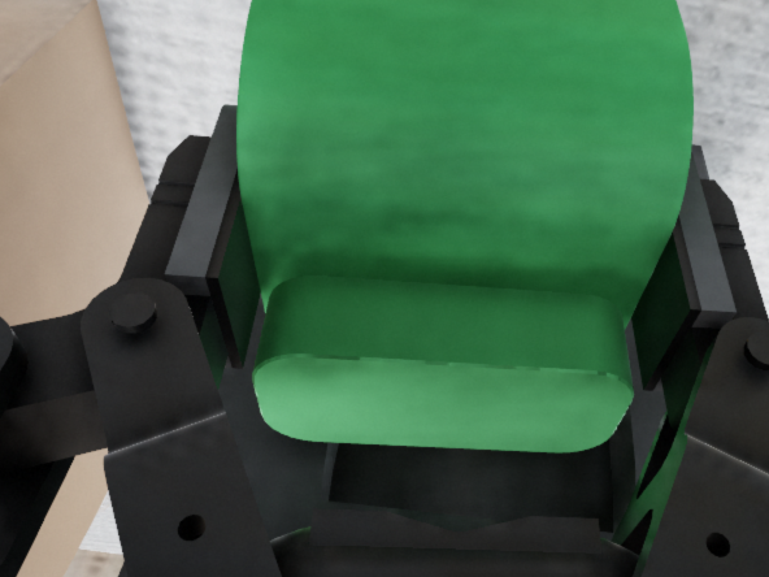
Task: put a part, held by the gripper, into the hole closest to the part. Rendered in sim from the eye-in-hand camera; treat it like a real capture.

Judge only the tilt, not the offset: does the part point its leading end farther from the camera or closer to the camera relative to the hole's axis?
Farther

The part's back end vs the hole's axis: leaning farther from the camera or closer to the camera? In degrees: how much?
Closer, 5 deg

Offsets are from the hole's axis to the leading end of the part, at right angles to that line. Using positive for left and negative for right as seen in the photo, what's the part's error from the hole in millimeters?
+11.9 mm

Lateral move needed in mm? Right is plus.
11.9 mm

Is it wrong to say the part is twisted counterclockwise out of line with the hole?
No

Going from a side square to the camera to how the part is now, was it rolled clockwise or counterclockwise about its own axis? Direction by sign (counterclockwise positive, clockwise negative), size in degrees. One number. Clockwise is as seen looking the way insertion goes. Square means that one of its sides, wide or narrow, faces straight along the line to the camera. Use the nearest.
4

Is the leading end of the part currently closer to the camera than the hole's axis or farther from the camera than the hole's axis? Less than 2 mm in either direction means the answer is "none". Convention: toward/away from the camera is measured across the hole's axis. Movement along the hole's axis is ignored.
Farther

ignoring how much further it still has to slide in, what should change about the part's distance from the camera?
make it closer

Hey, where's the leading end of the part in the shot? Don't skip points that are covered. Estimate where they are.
(442, 325)

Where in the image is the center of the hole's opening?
(487, 399)

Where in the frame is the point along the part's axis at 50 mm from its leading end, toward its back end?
(467, 133)

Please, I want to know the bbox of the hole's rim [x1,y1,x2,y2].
[313, 290, 642, 536]

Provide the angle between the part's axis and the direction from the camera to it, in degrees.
35 deg

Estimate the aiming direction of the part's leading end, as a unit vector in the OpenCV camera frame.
[-0.12, 0.60, 0.79]

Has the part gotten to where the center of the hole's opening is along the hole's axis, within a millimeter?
No

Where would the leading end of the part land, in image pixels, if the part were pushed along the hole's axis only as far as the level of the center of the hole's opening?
(436, 375)

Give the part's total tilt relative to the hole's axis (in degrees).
5 deg
